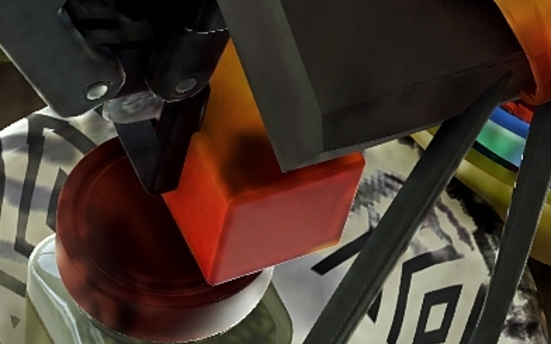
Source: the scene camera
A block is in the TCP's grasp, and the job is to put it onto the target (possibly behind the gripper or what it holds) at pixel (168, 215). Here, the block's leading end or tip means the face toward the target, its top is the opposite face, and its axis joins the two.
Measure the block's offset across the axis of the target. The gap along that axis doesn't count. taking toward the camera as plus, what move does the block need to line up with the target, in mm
+11.8 mm
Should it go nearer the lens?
Yes
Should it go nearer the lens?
Yes
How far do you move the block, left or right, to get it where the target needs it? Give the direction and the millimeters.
6.5 mm left
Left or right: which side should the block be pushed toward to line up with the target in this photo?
left
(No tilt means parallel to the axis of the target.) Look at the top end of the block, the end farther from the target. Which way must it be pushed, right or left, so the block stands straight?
Left
